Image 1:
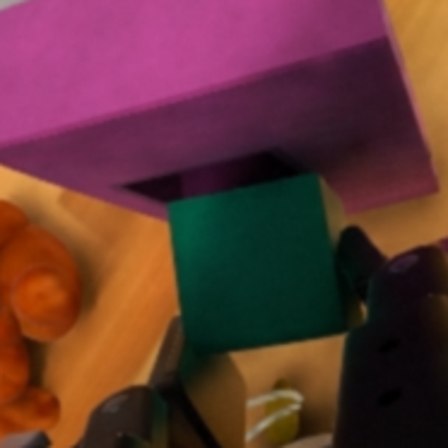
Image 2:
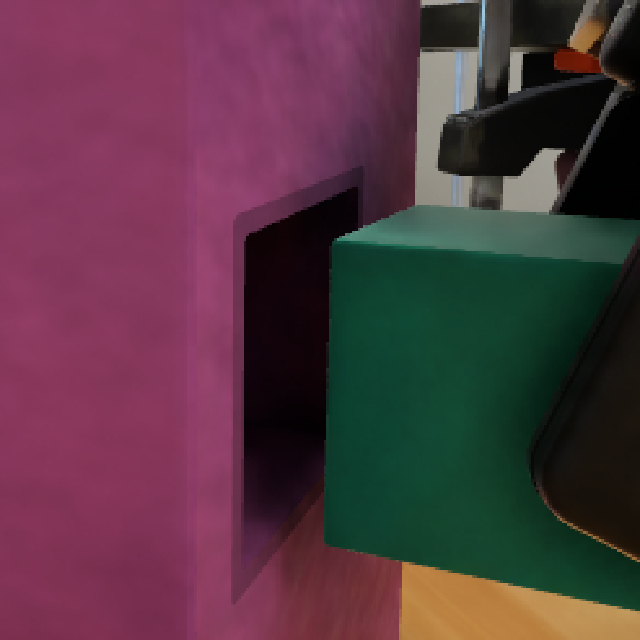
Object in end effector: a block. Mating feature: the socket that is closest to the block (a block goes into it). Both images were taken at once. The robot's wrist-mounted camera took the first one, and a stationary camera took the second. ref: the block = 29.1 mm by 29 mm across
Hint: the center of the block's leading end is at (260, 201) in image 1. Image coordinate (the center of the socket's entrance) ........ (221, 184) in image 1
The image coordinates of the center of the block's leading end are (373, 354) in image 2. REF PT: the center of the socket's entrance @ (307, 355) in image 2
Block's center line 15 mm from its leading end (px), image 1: (272, 274)
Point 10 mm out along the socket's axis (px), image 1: (228, 232)
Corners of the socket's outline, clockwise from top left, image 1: (119, 186), (269, 151), (310, 181), (184, 210)
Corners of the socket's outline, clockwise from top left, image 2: (244, 236), (358, 184), (351, 439), (241, 574)
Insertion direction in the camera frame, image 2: [-0.94, -0.07, 0.34]
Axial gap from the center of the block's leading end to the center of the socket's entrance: 0.48 cm
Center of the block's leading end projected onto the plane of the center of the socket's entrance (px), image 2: (331, 348)
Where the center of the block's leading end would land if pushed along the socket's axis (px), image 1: (256, 178)
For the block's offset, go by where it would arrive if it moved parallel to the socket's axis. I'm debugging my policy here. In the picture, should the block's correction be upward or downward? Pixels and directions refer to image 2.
Downward
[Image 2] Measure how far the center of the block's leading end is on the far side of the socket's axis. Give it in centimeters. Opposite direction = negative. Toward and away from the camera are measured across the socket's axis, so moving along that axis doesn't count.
+0.72
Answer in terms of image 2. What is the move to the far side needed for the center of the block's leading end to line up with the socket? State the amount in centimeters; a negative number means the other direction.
-0.72
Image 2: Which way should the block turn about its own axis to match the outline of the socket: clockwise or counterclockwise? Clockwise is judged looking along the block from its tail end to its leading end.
Counterclockwise
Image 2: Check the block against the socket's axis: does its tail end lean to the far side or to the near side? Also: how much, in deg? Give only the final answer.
1° to the near side
